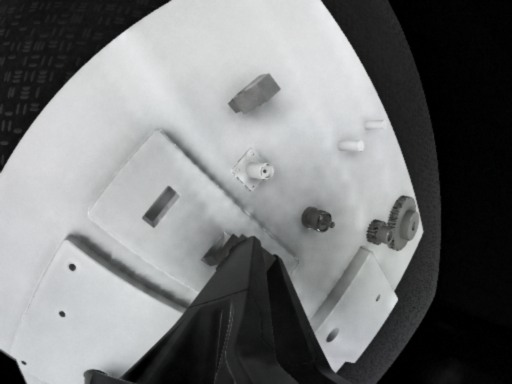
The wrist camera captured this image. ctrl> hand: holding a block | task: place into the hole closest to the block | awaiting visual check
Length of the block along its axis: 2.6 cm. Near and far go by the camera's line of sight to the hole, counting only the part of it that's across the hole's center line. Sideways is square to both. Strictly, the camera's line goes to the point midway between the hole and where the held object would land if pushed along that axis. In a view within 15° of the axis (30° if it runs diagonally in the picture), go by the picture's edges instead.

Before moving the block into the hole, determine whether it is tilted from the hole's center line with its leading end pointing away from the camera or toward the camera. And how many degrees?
0°
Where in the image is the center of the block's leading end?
(228,250)
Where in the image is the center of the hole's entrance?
(219,251)
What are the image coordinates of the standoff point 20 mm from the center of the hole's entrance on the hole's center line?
(235,267)
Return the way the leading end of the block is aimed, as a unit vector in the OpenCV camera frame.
[-0.50, -0.13, 0.86]
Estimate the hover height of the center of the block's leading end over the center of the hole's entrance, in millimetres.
1.6 mm
